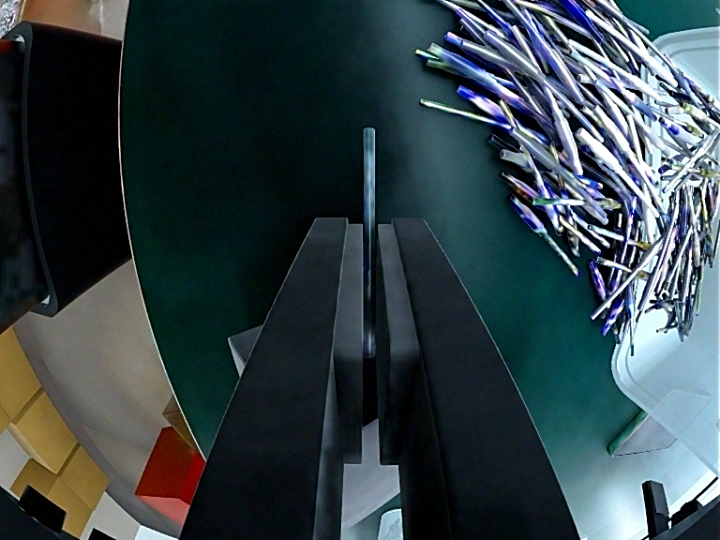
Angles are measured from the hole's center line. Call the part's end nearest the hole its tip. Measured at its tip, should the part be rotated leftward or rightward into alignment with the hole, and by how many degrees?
Rightward, 2°

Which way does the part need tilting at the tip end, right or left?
Right

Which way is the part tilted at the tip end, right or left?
Left

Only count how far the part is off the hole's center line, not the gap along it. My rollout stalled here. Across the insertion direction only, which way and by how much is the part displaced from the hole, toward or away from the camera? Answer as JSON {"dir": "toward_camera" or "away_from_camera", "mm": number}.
{"dir": "away_from_camera", "mm": 7.3}

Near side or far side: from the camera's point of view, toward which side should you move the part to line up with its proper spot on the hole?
Near side

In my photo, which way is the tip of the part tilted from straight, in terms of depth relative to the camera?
Toward the camera
